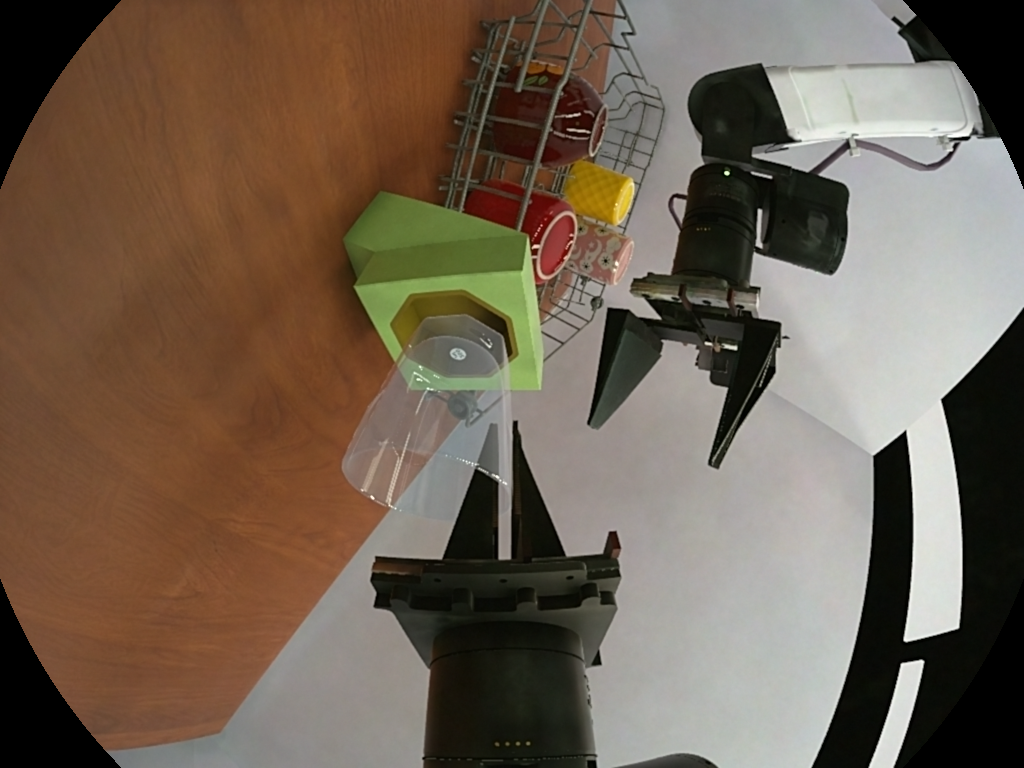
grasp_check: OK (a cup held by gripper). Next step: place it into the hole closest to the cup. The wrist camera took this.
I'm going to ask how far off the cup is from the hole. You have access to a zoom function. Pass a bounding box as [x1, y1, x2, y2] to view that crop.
[360, 260, 670, 570]
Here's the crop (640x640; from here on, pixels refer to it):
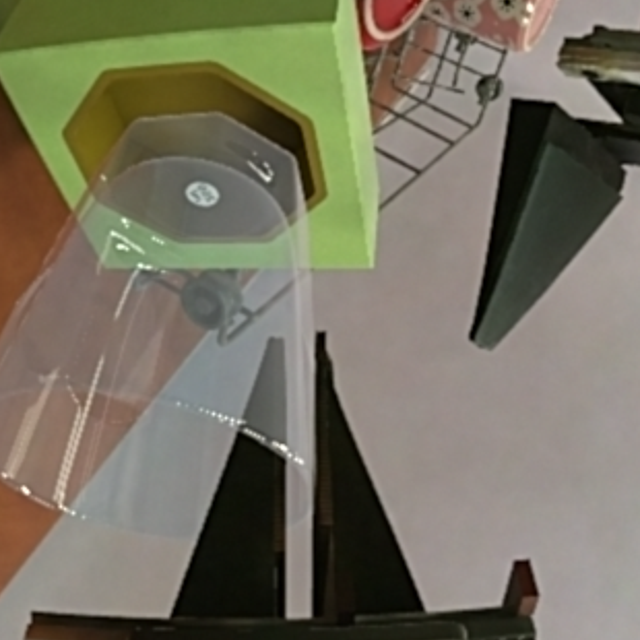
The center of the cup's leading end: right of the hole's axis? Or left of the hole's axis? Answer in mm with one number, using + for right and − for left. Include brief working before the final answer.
Leading end at [203, 189], hole at [193, 164]
Gap along the axis ≈ 9.2 mm
Pushed straight in, it lands at [209, 167]
Its miss has a component of 15.8 px right
Scale that way ≈ 3.26 px/mm
Offset = 15.8 / 3.26 = 4.8 mm
=> 4.8
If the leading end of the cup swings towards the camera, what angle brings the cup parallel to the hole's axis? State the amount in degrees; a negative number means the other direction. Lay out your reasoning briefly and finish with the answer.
If it were straight, the cup would be seen about 50° from end-on
It's seen about 46° from end-on
Its tail end leans 50 - 46 = 4° towards the camera, so its leading end points away from the camera
=> 4
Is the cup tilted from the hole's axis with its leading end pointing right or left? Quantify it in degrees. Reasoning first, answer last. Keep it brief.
Leading end at [203, 189]
50 mm back along its center line: [170, 327]
If it were straight, that would be at [167, 333]
The difference has a component of 1.2 px right
At about 3.84 px/mm, that's 1.2 / 3.84 = 0.3 mm
Its tail end leans asin(0.3 / 50) = 0° that way
=> 0°
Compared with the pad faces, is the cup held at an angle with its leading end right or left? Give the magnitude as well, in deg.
right, 6°
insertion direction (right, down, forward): [0.10, -0.80, 0.59]
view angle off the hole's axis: 49°
